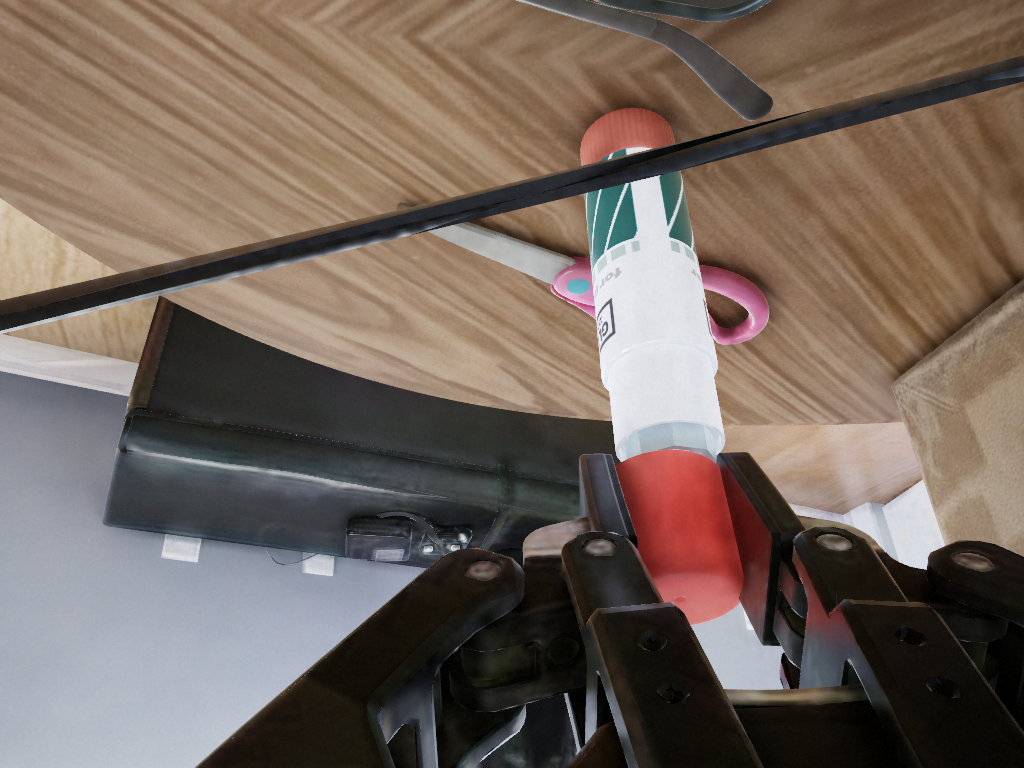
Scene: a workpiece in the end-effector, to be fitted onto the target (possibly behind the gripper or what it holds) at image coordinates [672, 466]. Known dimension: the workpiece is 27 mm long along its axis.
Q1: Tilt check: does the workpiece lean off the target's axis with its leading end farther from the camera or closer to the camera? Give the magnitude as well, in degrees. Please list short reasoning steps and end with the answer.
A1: If it were straight, the workpiece would be seen about 65° from end-on
It's seen about 56° from end-on
Its tail end leans 65 - 56 = 9° closer to the camera, so its leading end points farther from the camera
Answer: 9° farther

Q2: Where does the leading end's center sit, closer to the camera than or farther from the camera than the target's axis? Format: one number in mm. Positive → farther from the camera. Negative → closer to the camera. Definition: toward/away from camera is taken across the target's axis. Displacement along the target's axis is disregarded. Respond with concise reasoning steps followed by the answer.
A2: Leading end at (661, 486), target at (672, 466)
Gap along the axis ≈ 3.0 mm
Pushed straight on, it lands at (659, 473)
Its miss has a component of 5.5 px farther from the camera
Scale that way ≈ 2.06 px/mm
Offset = 5.5 / 2.06 = 2.7 mm
Answer: 2.7

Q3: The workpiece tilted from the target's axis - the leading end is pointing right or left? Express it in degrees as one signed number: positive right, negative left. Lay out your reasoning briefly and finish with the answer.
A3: Leading end at (661, 486)
20 mm back along its center line: (675, 569)
If it were straight, that would be at (672, 576)
The difference has a component of 3.4 px right
At about 5.09 px/mm, that's 3.4 / 5.09 = 0.7 mm
Its tail end leans asin(0.7 / 20) = 2° that way, so its leading end points left
Answer: -2
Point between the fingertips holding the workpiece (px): (661, 497)
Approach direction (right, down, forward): [-0.02, -0.84, 0.54]
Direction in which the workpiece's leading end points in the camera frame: [-0.01, -0.74, 0.67]
